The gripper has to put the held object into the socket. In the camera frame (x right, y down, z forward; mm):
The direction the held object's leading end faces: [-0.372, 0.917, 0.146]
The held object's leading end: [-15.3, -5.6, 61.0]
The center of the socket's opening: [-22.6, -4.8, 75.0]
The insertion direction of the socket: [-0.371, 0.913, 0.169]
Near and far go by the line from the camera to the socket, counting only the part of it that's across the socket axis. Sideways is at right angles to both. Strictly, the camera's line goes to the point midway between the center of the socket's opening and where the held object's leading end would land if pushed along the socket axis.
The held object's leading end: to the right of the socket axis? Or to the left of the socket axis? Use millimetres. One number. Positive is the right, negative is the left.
2.5
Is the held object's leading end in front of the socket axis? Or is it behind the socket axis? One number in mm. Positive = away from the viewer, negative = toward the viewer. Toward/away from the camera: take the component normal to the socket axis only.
-14.6
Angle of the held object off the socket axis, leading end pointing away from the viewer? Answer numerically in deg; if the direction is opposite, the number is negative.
-1
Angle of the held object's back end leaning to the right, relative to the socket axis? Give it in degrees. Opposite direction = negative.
0
